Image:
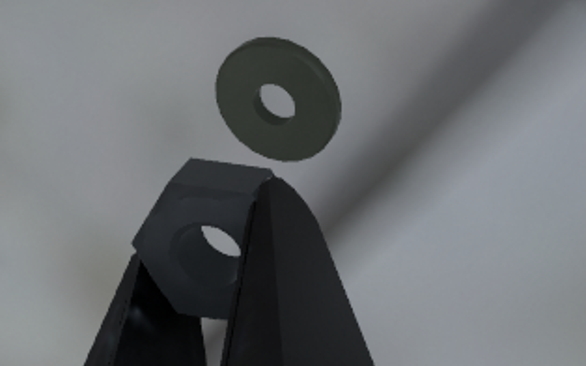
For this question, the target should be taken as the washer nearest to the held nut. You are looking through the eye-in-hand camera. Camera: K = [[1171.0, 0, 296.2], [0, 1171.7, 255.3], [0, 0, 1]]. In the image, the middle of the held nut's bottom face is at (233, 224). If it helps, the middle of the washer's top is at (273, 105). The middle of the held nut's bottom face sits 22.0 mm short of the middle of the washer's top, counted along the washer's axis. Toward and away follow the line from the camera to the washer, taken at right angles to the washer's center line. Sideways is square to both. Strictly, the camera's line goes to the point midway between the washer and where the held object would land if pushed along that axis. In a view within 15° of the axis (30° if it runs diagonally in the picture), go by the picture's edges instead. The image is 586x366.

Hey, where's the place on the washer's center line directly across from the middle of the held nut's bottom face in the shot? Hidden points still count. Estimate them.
(191, 198)
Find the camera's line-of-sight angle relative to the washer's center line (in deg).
37 degrees
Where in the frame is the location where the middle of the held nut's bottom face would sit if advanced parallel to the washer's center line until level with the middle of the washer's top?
(311, 128)
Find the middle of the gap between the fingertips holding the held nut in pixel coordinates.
(223, 211)
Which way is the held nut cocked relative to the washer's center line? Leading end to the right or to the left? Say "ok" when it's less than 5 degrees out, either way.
ok
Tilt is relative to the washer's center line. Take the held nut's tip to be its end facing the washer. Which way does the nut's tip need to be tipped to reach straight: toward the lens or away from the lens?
Toward the lens, by 10°.
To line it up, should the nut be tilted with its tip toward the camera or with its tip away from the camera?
Tilt it 10° with its tip toward the camera.
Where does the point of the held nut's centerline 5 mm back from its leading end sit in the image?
(217, 246)
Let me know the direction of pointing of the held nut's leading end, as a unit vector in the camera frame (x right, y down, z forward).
[0.28, -0.46, 0.85]
